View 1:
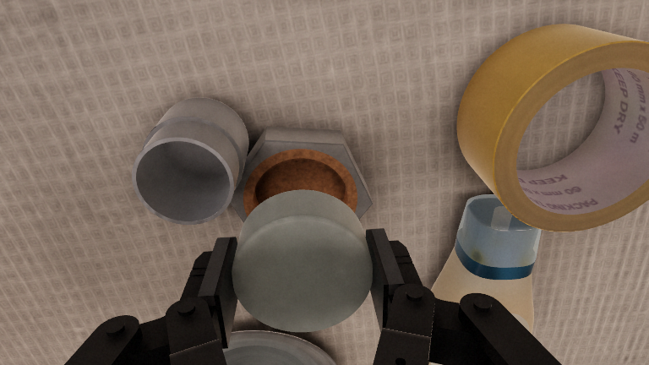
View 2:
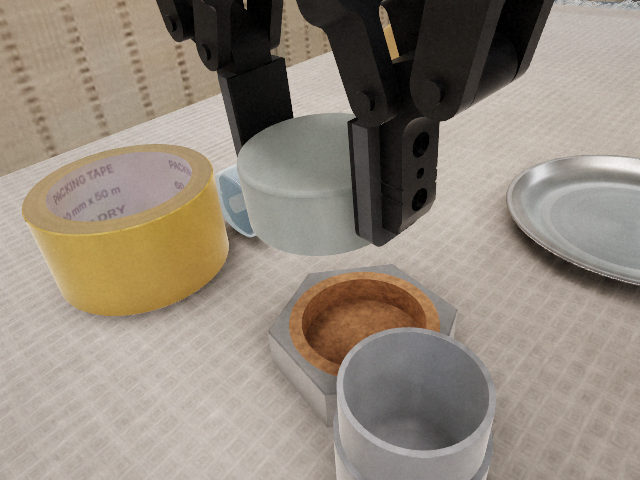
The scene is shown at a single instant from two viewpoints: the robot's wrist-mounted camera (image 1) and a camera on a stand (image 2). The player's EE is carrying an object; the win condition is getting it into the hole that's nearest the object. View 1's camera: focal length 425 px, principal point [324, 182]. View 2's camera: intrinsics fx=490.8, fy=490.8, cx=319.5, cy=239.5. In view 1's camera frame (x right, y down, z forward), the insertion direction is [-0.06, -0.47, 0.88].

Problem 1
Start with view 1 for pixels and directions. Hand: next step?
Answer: Swing the object's back end 3.8° away from the camera, pivoting on its leading end. Shift the object 16.5 mm away from the camera. Then slide it straight in.
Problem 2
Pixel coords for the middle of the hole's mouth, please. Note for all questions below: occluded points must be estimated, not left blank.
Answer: [300, 201]
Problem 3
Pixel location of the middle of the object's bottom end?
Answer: [302, 246]
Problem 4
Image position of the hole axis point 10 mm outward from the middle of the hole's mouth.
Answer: [301, 210]
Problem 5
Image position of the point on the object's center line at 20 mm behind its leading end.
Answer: [303, 275]
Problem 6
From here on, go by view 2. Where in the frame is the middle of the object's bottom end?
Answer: [325, 206]
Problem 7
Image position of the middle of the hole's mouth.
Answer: [363, 319]
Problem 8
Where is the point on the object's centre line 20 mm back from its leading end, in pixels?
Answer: [319, 153]
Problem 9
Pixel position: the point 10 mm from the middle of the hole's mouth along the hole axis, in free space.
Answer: [363, 302]
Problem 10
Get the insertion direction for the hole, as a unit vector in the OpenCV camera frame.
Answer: [0.06, 0.81, 0.58]
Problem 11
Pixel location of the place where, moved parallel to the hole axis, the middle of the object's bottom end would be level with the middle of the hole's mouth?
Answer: [334, 339]
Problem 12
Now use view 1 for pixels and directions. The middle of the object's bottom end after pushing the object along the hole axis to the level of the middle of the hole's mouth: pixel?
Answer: [300, 175]
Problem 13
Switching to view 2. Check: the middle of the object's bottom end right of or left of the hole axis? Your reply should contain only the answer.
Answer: Left
